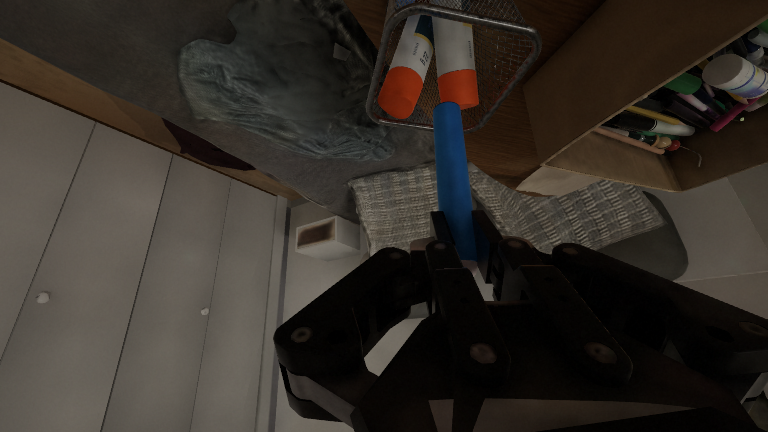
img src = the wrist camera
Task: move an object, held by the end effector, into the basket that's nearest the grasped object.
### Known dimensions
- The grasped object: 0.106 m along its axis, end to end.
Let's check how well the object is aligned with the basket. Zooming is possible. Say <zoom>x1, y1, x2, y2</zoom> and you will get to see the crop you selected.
<zoom>290, 0, 600, 310</zoom>
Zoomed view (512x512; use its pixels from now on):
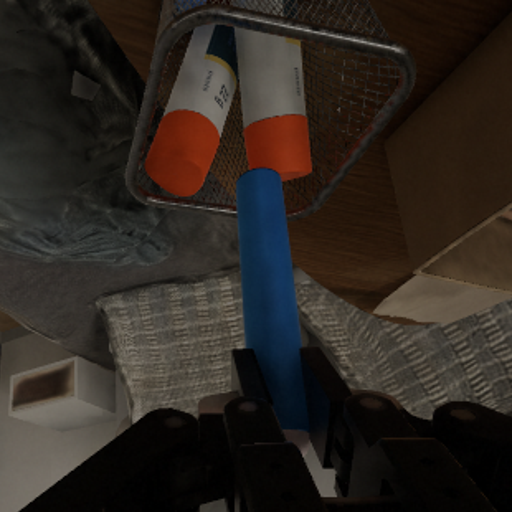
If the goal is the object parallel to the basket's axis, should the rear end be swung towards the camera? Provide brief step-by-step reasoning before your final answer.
If it were straight, the object would be seen about 51° from end-on
It's seen about 49° from end-on
Its rear end leans 51 - 49 = 2° towards the camera, so its leading end points away from the camera
Final answer: No
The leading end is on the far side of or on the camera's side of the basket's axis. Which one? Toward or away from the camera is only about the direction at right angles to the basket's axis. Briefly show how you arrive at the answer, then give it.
Leading end at [258, 183], basket at [253, 142]
Gap along the axis ≈ 28.5 mm
Pushed straight in, it lands at [252, 126]
Its miss has a component of 16.1 px towards the camera
Scale that way ≈ 1.83 px/mm
Offset = 16.1 / 1.83 = 8.8 mm
Final answer: Camera's side
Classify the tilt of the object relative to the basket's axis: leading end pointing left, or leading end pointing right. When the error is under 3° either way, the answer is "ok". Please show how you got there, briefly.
Leading end at [258, 183]
50 mm back along its center line: [269, 299]
If it were straight, that would be at [270, 301]
The difference has a component of 1.5 px left
At about 3.0 px/mm, that's 1.5 / 3.0 = 0.5 mm
Its rear end leans asin(0.5 / 50) = 1° that way, so its leading end points right
Final answer: ok
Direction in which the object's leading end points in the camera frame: [0.00, -0.92, 0.39]
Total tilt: 2°
